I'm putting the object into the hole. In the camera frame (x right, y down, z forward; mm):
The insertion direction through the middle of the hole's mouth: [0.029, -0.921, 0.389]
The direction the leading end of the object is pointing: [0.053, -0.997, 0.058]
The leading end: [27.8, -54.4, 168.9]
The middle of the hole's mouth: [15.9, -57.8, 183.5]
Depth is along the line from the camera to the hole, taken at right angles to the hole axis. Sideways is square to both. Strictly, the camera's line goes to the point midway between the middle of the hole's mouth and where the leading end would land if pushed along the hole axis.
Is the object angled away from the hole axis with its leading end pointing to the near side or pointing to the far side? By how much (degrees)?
Near side, 19.2°
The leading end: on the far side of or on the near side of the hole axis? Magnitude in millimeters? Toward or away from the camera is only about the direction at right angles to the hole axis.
Near side, 10 mm
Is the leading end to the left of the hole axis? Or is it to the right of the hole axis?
Right
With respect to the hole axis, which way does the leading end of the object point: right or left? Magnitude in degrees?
Right, 3.9°
